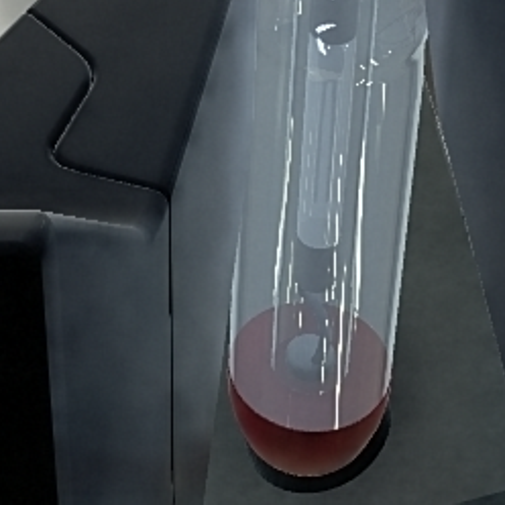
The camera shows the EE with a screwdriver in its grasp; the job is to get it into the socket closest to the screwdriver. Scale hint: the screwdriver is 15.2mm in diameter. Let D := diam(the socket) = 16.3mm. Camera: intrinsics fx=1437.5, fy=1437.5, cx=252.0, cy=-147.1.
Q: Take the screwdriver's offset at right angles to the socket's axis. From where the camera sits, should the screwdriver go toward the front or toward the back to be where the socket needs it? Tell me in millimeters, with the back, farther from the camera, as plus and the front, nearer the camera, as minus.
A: +11.6 mm
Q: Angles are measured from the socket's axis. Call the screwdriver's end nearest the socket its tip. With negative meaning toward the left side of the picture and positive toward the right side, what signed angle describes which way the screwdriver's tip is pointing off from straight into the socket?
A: -18°
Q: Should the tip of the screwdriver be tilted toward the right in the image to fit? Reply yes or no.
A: yes
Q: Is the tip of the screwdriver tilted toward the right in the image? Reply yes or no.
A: no
